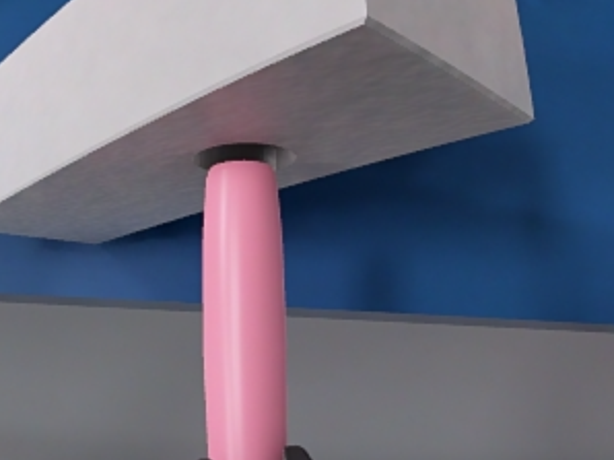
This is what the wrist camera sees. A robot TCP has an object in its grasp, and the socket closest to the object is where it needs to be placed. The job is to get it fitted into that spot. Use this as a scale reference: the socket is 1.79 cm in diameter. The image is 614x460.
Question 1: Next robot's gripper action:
Move the object 4 mm farther from the camera. Then slide it straight in.
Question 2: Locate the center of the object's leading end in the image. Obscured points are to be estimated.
[241, 169]
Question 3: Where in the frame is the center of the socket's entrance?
[244, 159]
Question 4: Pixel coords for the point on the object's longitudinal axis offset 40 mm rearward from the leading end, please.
[246, 410]
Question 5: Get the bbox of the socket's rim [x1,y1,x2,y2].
[192, 142, 295, 174]
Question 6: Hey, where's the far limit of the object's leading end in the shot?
[241, 178]
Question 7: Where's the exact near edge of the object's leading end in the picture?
[240, 159]
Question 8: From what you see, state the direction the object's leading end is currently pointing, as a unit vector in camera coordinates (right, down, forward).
[-0.02, -1.00, 0.07]
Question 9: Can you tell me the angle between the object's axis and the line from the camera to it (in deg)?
74 degrees
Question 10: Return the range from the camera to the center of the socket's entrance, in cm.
12.2 cm
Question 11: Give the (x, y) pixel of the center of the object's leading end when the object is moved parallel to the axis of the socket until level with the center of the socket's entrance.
[240, 151]
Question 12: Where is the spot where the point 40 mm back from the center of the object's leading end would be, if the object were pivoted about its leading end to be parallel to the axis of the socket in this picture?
[246, 411]
